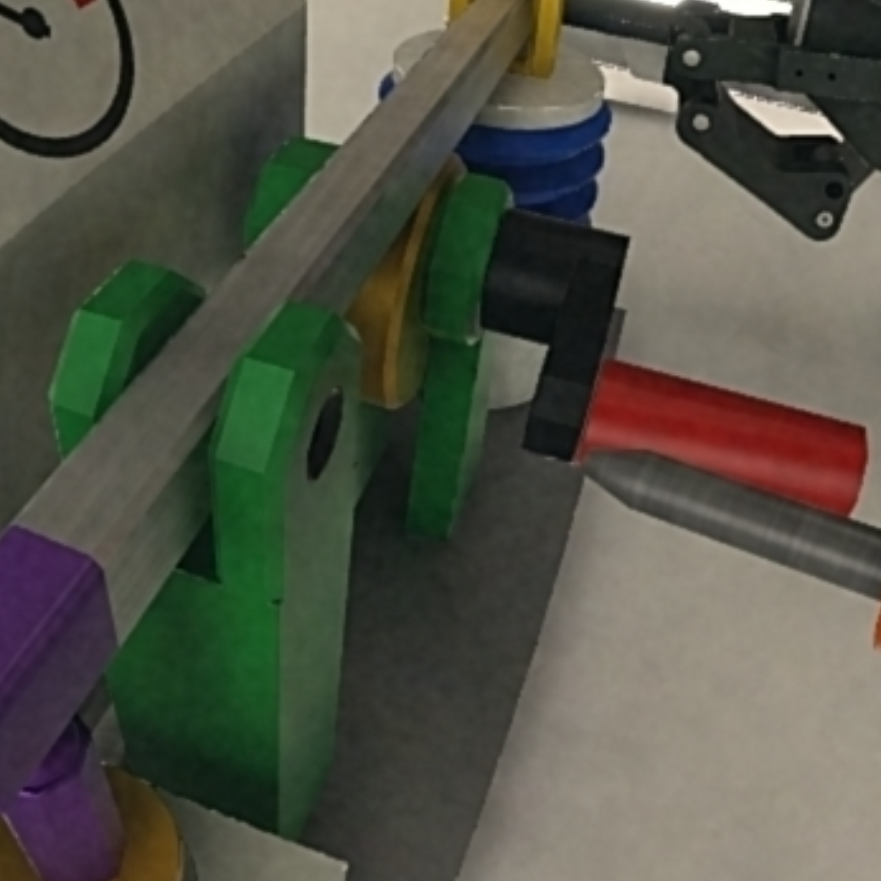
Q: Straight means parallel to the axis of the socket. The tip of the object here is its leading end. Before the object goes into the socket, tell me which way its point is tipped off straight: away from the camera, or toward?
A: Away
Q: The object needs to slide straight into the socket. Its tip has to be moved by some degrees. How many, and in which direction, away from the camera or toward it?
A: 25.2 degrees, toward the camera.
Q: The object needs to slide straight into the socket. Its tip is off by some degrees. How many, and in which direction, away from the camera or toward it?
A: 25.2 degrees, away from the camera.
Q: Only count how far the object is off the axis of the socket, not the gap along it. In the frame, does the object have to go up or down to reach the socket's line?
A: It has to go down in the frame.
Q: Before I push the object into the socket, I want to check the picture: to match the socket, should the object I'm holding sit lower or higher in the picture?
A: lower
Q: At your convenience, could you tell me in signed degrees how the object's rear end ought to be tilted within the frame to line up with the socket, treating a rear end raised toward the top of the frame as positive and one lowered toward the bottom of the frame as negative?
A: +4.3°
